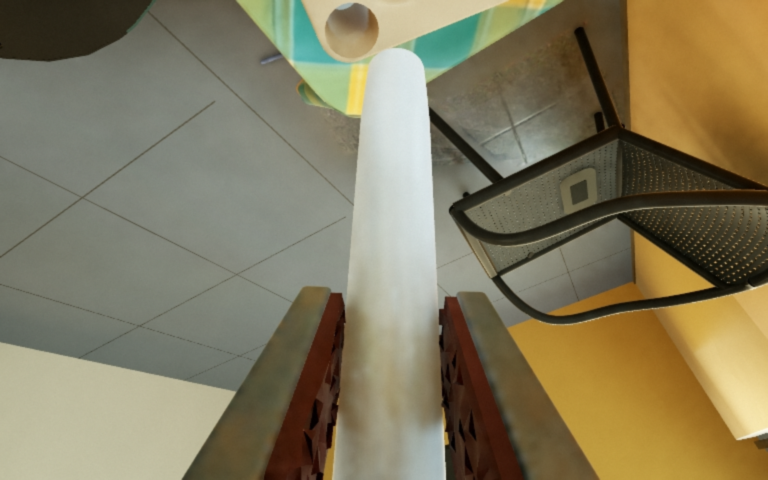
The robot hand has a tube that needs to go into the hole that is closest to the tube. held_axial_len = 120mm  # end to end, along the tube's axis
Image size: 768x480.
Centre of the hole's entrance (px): (351, 31)
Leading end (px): (395, 72)
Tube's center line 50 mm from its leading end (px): (393, 235)
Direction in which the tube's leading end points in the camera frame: [0.03, -0.88, 0.47]
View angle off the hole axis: 26 degrees
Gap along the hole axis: 23.8 mm
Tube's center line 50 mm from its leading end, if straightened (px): (446, 211)
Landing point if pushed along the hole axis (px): (380, 29)

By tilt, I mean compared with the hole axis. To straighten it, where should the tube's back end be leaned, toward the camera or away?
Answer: It should be leaned toward the camera.

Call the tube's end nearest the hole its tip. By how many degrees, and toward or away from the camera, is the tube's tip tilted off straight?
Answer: 5 degrees, toward the camera.

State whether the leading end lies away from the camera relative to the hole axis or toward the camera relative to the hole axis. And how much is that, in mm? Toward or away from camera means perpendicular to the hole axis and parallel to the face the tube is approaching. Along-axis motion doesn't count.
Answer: Away, 2.5 mm

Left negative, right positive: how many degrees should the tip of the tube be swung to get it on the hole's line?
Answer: -14°

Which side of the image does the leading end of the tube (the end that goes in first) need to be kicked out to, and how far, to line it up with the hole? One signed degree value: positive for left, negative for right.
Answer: 14°
